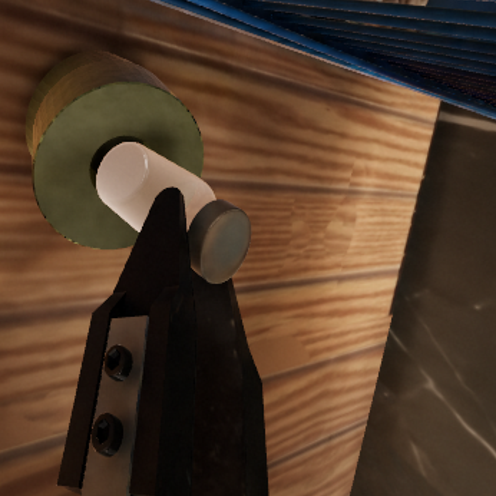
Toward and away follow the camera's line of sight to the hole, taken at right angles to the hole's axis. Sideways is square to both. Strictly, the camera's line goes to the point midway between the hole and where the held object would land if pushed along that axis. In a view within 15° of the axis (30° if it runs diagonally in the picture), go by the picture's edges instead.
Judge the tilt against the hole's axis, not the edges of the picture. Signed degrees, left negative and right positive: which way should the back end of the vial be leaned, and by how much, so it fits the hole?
-21°

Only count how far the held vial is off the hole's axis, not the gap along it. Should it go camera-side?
No.

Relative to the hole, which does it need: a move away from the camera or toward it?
away
